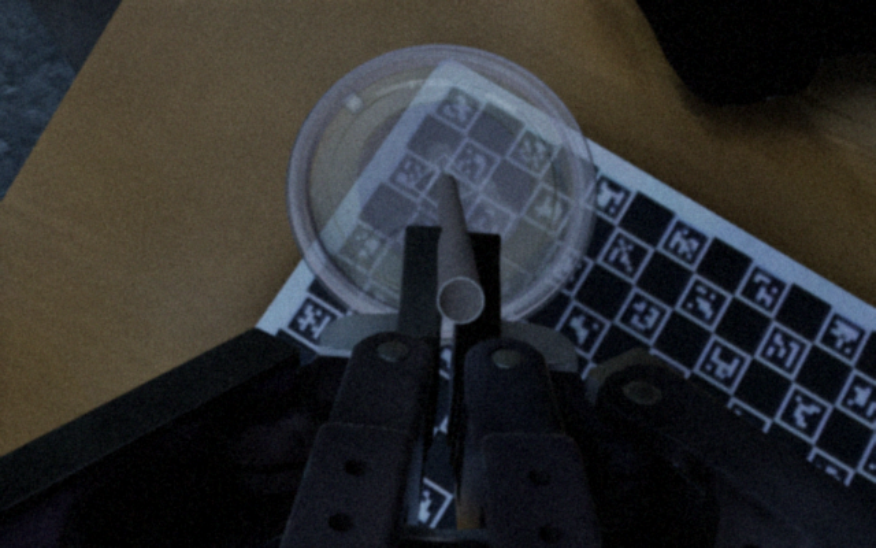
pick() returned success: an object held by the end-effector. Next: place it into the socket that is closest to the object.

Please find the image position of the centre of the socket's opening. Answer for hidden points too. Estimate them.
(446, 180)
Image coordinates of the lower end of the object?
(447, 182)
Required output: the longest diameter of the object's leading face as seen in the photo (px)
19
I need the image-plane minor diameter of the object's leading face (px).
19
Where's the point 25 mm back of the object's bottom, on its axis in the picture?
(447, 188)
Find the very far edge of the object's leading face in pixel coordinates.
(448, 173)
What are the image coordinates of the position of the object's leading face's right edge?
(456, 183)
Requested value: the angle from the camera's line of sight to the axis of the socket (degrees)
20
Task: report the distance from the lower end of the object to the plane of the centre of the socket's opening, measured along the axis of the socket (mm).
1.2
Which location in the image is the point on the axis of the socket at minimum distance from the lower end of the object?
(446, 179)
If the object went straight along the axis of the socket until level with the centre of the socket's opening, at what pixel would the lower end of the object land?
(446, 183)
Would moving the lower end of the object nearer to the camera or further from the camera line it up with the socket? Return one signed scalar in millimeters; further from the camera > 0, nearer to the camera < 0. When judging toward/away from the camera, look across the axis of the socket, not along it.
+1.0
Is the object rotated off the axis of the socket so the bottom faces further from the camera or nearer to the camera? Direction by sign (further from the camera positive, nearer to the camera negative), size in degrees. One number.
+24
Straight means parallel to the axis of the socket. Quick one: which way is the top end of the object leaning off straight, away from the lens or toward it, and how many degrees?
Toward the lens, 24°
